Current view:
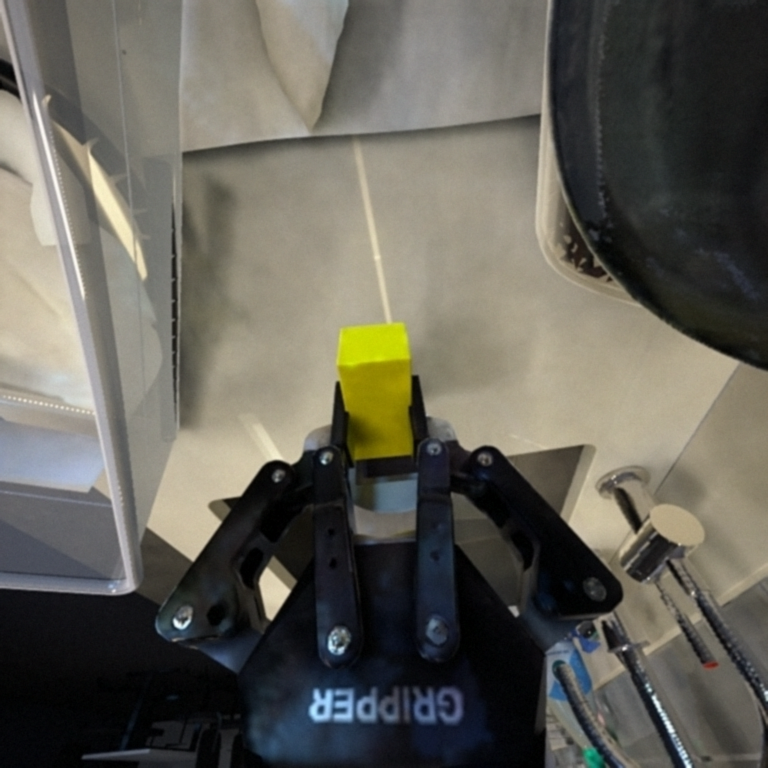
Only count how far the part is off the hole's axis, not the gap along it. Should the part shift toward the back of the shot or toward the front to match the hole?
Toward the front

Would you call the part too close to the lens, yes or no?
No

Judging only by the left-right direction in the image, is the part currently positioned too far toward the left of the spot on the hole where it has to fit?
Yes

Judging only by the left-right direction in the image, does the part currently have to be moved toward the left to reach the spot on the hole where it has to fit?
No
